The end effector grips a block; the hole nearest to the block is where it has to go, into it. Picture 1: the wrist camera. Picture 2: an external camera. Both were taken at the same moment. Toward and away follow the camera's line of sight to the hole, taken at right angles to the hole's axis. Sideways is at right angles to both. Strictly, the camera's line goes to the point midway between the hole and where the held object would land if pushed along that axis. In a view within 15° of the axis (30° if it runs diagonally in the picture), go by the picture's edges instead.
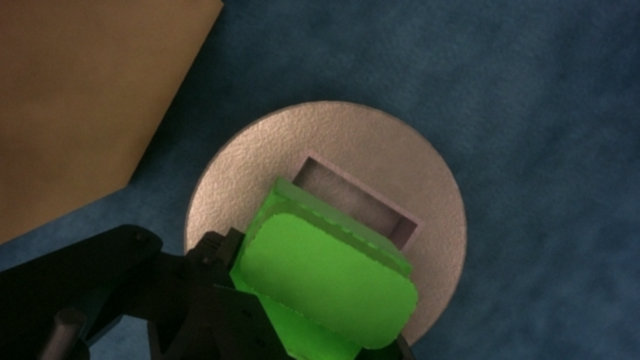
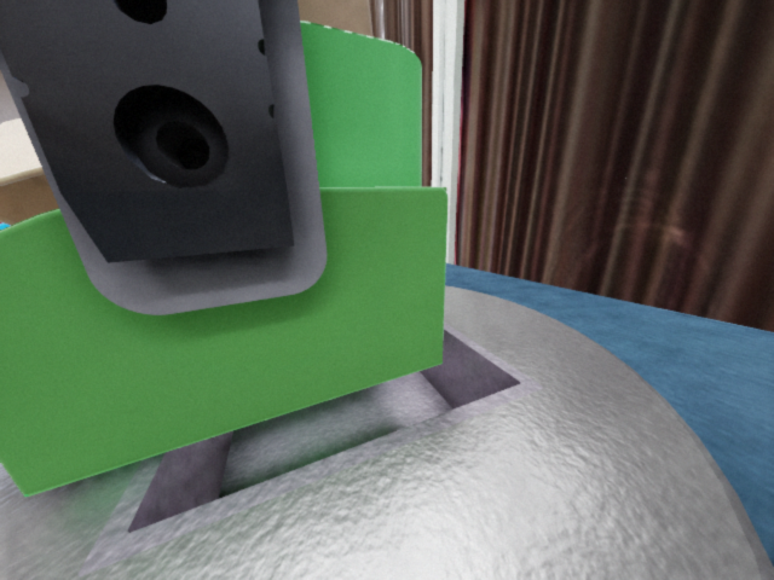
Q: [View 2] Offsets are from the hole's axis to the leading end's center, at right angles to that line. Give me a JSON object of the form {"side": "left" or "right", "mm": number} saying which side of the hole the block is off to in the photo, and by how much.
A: {"side": "left", "mm": 13.8}
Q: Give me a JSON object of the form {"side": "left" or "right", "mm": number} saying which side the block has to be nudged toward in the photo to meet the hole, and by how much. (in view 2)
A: {"side": "right", "mm": 13.8}
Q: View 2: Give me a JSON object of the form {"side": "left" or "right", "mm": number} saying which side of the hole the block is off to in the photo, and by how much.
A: {"side": "left", "mm": 13.8}
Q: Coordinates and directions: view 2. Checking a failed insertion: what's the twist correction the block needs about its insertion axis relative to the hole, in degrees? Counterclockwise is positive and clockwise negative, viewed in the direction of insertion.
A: -2°
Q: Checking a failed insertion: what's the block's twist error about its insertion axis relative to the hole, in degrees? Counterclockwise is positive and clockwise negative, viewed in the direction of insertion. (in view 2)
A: 2°
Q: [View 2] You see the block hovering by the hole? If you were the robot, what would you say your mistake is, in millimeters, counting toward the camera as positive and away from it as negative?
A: -6.8 mm
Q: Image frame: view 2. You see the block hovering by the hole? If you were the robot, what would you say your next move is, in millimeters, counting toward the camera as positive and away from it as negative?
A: +6.8 mm
